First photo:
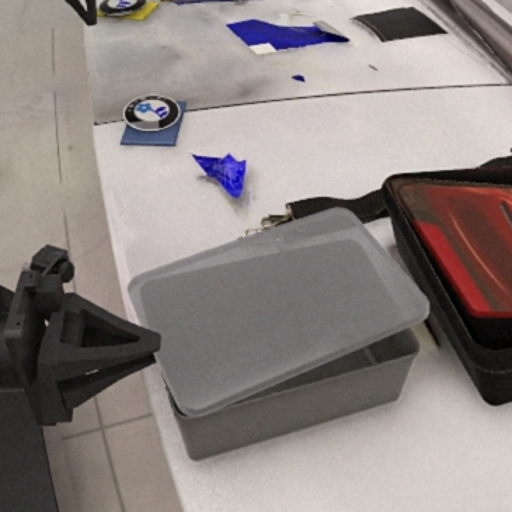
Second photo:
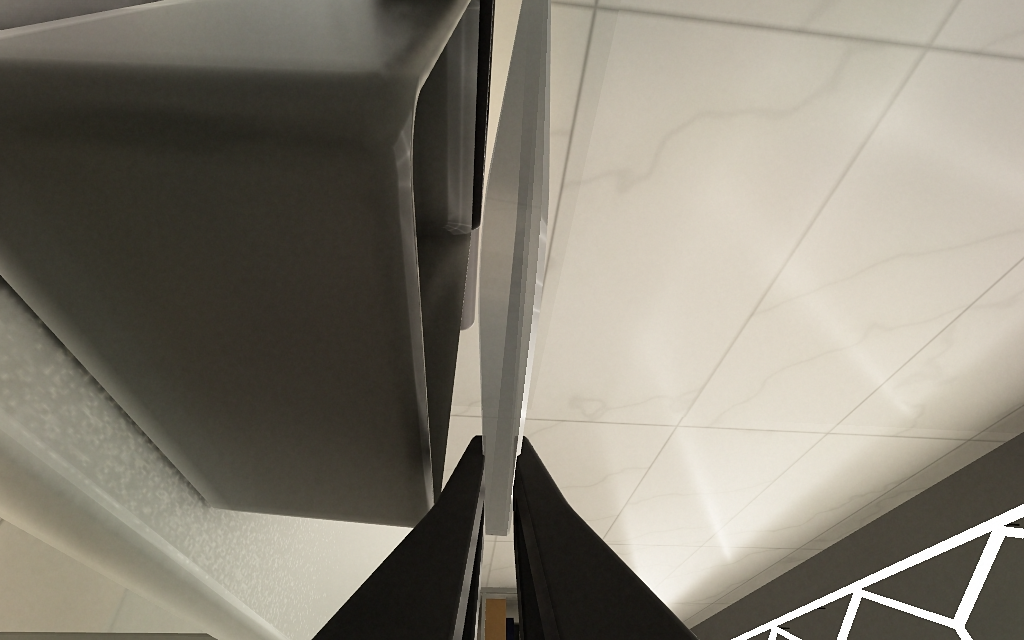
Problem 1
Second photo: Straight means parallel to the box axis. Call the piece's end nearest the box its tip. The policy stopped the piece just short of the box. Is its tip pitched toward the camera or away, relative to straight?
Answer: Its tip is pitched away from the camera.
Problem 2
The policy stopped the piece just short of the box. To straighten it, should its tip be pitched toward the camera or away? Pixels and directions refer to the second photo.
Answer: Its tip should be pitched toward the camera.
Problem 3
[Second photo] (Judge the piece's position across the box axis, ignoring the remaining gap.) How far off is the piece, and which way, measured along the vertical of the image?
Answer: 1.6 mm toward the bottom
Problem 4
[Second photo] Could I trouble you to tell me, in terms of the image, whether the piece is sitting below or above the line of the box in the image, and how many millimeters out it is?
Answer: Below, 1.6 mm
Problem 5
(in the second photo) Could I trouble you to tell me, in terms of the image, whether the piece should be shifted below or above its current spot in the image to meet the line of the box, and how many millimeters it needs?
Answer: Above, 1.6 mm
